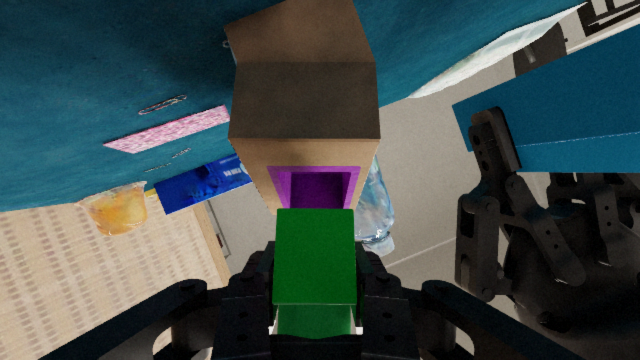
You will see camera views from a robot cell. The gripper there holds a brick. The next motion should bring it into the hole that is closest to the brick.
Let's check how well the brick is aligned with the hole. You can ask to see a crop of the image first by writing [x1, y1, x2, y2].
[110, 20, 450, 360]
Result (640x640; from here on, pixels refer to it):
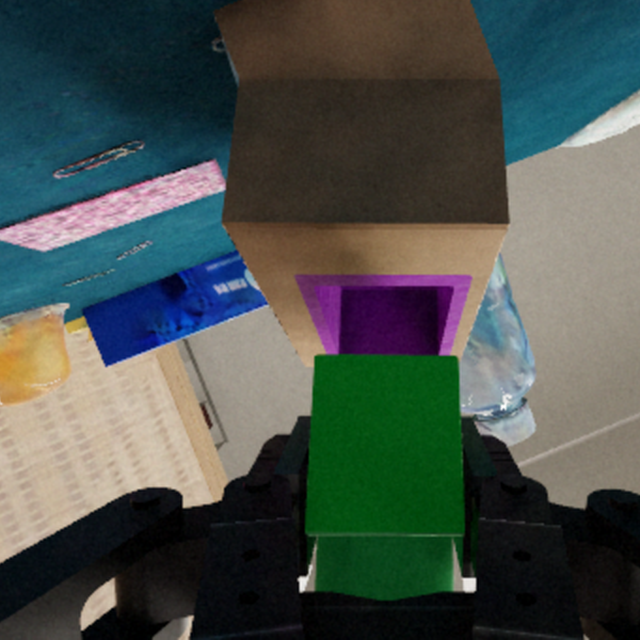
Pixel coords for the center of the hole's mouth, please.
[386, 327]
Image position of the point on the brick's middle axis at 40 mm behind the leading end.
[384, 554]
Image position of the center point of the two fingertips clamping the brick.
[384, 462]
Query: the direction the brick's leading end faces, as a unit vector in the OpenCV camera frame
[0.00, -0.93, 0.36]
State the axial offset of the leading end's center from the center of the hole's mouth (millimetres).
23.1 mm
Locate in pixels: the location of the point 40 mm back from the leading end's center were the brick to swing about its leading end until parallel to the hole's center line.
[383, 554]
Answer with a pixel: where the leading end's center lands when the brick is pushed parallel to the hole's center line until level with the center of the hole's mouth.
[387, 304]
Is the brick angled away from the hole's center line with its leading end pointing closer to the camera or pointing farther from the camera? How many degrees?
0°
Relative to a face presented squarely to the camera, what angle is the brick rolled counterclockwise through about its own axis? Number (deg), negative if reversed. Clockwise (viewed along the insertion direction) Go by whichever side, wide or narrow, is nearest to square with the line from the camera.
0
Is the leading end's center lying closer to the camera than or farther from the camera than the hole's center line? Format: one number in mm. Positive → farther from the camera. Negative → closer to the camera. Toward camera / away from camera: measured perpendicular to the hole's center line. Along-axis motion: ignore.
-20.5
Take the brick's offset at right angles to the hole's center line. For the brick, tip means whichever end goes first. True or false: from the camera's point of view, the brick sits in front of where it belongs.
True
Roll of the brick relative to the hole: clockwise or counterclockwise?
clockwise
